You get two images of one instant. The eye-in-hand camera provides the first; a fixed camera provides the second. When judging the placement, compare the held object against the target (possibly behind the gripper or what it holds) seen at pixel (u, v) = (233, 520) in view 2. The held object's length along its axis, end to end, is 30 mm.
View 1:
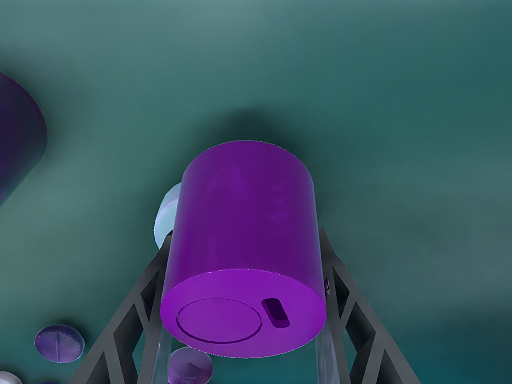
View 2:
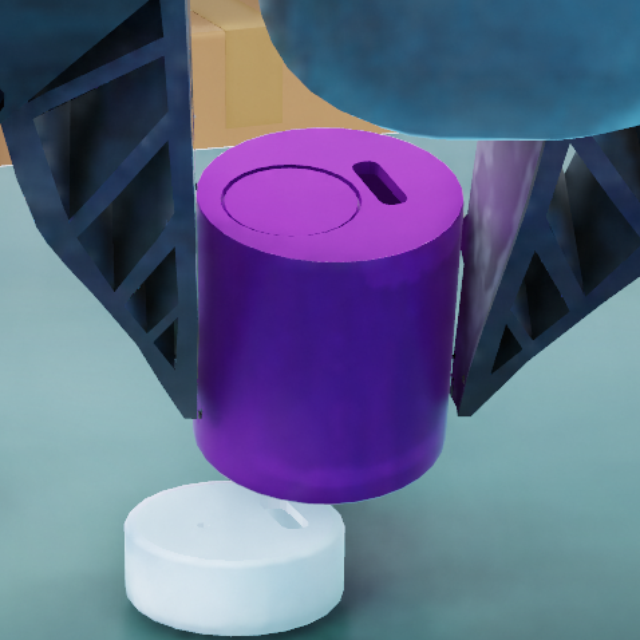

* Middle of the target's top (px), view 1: (203, 236)
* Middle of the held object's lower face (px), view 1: (247, 191)
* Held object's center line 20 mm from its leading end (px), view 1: (244, 269)
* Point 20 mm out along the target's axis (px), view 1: (192, 295)
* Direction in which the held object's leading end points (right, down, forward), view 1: [0.01, -0.70, 0.71]
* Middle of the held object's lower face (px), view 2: (318, 430)
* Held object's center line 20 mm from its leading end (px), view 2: (325, 274)
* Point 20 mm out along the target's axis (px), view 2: (233, 340)
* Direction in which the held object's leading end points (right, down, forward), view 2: [0.04, 0.82, 0.58]
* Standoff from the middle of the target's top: 4 mm
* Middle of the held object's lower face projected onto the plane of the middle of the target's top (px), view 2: (318, 465)
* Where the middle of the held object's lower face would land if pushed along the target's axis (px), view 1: (247, 181)
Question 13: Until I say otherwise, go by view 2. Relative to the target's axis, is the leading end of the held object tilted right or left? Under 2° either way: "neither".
neither
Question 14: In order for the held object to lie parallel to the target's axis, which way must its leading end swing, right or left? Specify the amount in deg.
1° right
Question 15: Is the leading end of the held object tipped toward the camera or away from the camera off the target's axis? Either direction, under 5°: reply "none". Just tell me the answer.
Away
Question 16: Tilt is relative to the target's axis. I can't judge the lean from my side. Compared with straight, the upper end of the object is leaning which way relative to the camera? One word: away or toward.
toward
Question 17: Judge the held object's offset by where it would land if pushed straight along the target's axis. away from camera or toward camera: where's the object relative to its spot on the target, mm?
away from camera, 15 mm
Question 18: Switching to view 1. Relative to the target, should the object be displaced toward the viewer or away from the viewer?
Away from the viewer
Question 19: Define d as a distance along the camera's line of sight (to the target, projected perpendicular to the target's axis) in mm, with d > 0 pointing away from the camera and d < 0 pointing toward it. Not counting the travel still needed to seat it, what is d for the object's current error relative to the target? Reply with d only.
-16
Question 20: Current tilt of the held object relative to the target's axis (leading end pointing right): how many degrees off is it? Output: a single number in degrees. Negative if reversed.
-2
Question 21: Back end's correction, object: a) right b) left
b
